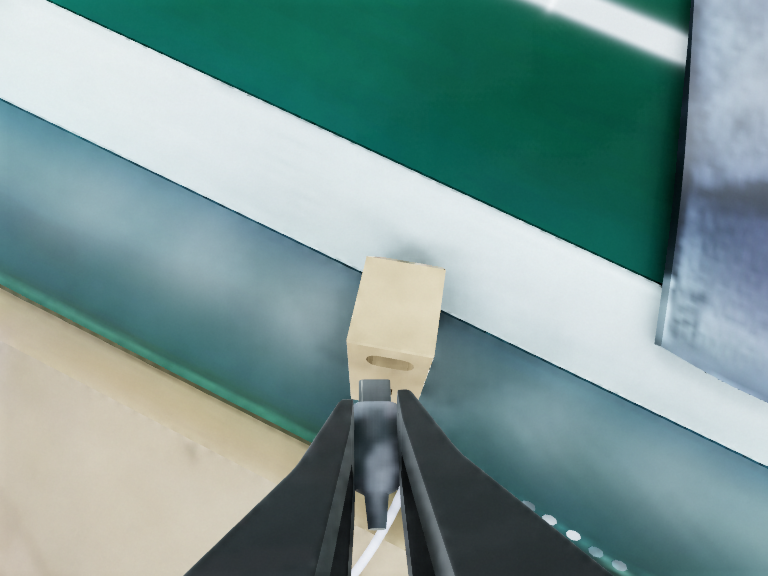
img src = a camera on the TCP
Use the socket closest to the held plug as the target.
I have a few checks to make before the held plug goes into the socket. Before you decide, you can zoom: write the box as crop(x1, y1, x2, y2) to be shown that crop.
crop(220, 296, 500, 576)
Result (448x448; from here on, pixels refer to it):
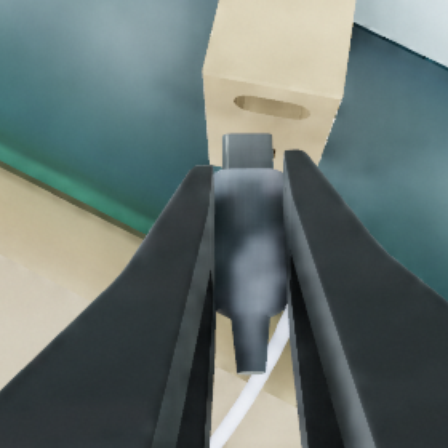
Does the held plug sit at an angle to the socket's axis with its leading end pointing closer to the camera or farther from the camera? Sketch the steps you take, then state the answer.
If it were straight, the held plug would be seen about 72° from end-on
It's seen about 67° from end-on
Its rear end leans 72 - 67 = 5° closer to the camera, so its leading end points farther from the camera
So: farther
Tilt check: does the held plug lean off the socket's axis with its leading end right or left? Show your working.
Leading end at [247, 136]
30 mm back along its center line: [250, 337]
If it were straight, that would be at [208, 335]
The difference has a component of 42.3 px right
At about 7.07 px/mm, that's 42.3 / 7.07 = 6.0 mm
Its rear end leans asin(6.0 / 30) = 12° that way, so its leading end points left
So: left
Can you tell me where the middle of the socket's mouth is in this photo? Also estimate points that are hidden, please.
[271, 107]
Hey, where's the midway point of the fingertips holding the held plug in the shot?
[248, 191]
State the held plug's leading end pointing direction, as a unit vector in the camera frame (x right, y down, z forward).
[-0.03, -0.83, 0.56]
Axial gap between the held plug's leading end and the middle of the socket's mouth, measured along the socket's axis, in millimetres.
5.7 mm
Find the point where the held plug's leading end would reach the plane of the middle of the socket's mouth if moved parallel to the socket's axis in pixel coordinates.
[253, 103]
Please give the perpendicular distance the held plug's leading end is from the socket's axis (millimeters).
3.1 mm
